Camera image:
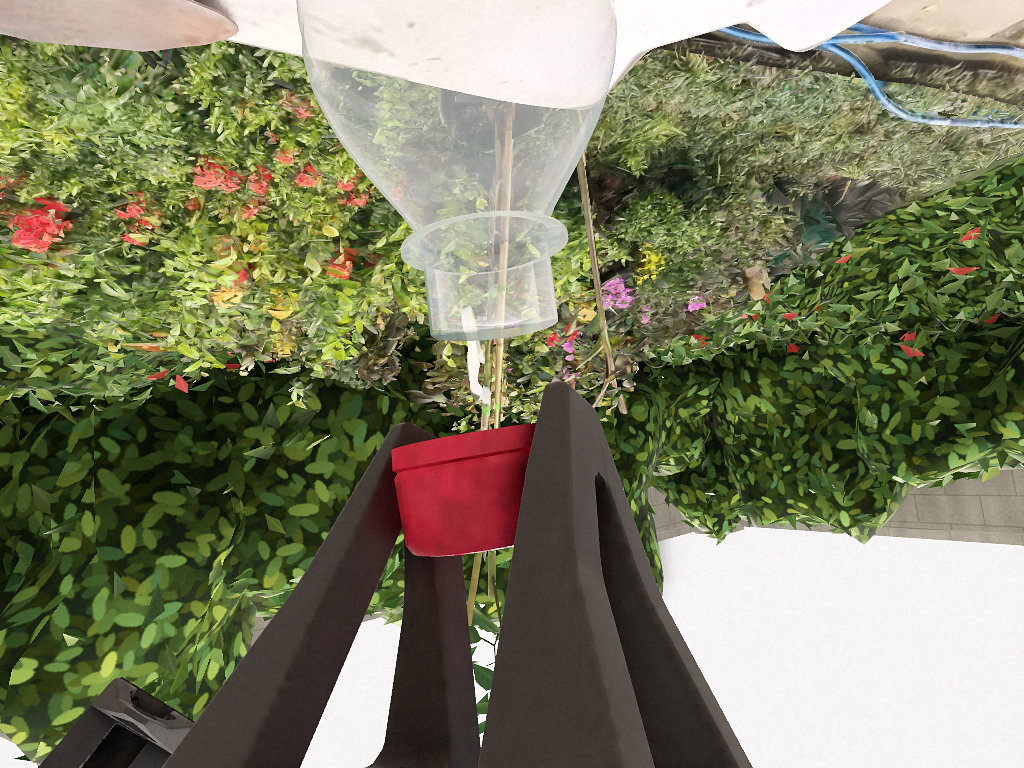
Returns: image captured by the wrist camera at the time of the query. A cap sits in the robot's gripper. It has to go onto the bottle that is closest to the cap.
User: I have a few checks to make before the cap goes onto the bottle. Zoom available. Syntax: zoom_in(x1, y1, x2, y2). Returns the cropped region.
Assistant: zoom_in(220, 140, 620, 540)
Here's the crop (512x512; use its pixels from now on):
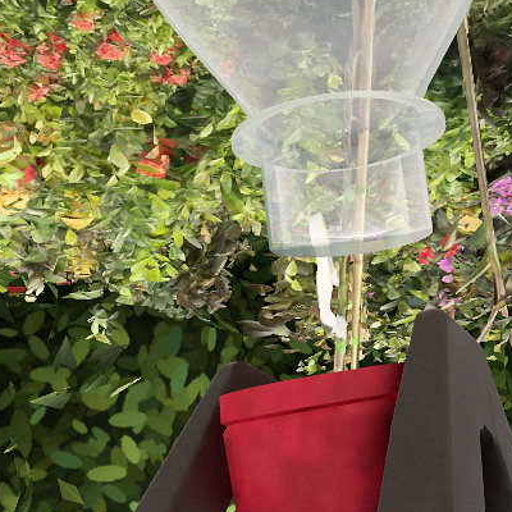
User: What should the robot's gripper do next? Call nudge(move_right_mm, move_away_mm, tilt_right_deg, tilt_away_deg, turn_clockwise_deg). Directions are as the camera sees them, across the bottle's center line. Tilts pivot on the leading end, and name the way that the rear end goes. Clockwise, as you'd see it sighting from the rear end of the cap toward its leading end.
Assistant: nudge(4.8, 8.4, -3, 2, 0)
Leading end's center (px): (334, 379)
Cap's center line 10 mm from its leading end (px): (345, 451)
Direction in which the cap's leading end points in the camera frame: [-0.17, -0.98, 0.13]
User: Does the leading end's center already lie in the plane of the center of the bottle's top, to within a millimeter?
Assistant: No
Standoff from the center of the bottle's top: 20.7 mm
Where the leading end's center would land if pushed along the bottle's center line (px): (317, 233)
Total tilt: 3 deg
